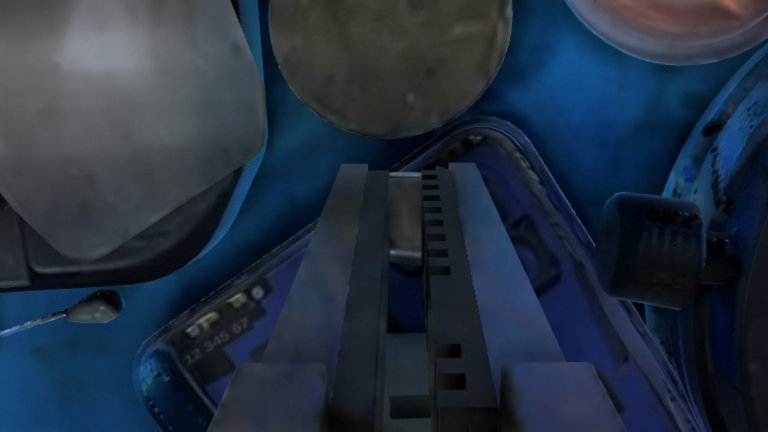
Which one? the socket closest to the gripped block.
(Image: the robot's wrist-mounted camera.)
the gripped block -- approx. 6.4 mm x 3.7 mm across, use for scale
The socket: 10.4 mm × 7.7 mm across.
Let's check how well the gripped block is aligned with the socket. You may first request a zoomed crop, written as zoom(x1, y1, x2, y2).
zoom(250, 42, 640, 432)
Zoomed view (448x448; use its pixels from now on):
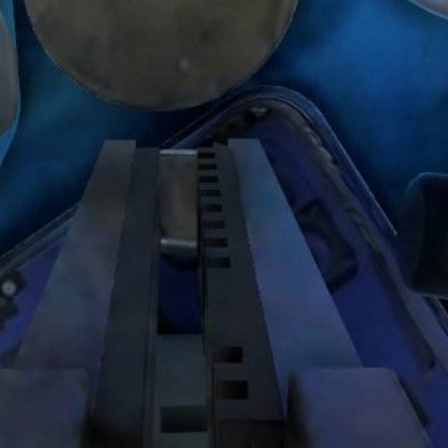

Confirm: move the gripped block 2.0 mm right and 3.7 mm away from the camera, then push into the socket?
No. That move goes the wrong way. Roll the gripped block 11 degrees counterclockwise, as seen from its rear end. Move the gripped block 2.0 mm right and 3.7 mm toward the camera. Then guide it straight in.

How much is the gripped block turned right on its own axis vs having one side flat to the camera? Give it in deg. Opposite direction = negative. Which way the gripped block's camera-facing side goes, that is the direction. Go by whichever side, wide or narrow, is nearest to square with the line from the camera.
-9

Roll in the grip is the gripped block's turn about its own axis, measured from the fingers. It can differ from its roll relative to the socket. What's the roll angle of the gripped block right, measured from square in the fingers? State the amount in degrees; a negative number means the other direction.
-10

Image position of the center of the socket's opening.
(202, 418)

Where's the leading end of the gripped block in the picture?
(182, 253)

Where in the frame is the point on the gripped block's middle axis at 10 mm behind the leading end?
(182, 172)

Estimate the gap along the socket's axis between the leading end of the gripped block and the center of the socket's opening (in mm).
19.8 mm

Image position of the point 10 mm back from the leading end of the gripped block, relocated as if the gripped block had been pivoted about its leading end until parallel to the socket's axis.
(180, 172)

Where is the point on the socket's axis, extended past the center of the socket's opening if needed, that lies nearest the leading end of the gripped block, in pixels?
(198, 259)

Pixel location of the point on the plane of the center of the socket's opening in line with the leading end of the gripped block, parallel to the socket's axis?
(186, 406)
